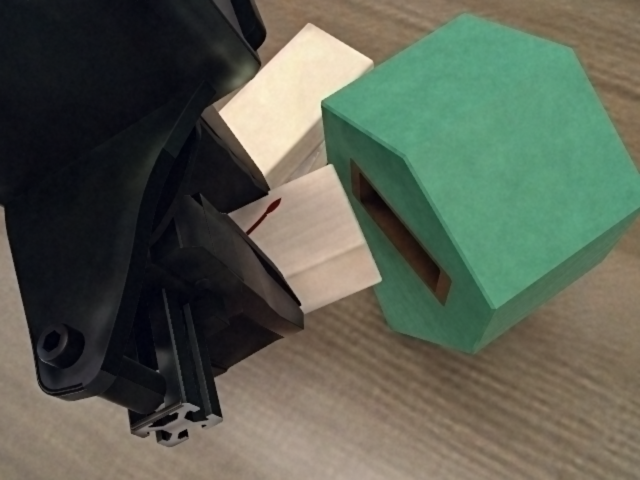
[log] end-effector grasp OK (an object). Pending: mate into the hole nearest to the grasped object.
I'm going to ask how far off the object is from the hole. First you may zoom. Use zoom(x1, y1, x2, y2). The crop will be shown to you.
zoom(230, 100, 510, 380)
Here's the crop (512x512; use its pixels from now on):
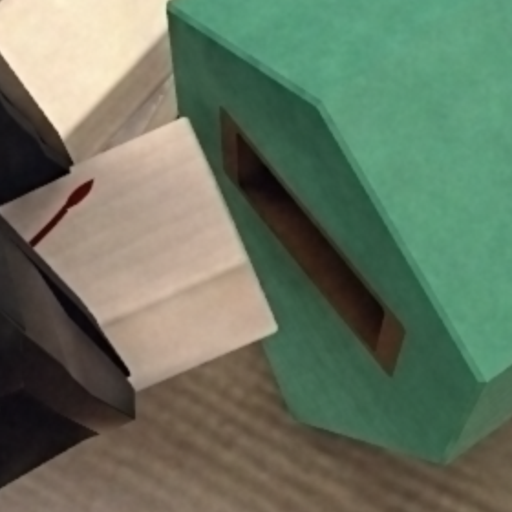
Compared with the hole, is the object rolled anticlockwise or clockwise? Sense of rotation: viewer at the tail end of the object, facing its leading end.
Anticlockwise
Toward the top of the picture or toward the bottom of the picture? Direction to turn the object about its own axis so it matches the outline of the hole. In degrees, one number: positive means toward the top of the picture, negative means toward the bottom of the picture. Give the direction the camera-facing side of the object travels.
-24.4
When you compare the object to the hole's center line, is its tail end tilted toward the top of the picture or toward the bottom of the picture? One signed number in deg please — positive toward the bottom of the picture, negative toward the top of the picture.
-10.0
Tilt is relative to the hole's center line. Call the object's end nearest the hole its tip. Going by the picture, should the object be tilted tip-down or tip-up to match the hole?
tip-up
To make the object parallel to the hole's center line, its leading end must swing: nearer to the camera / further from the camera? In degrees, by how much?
Further, 13.9°
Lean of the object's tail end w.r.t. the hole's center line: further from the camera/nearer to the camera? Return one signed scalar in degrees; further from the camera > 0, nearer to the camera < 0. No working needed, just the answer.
13.9
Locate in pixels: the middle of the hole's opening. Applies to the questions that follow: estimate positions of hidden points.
(306, 242)
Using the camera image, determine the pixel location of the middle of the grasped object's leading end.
(231, 219)
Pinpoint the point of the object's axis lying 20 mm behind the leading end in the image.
(85, 283)
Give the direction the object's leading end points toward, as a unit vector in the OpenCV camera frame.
[0.91, -0.40, -0.07]
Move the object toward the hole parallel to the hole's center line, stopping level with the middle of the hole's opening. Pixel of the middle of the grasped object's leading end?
(271, 192)
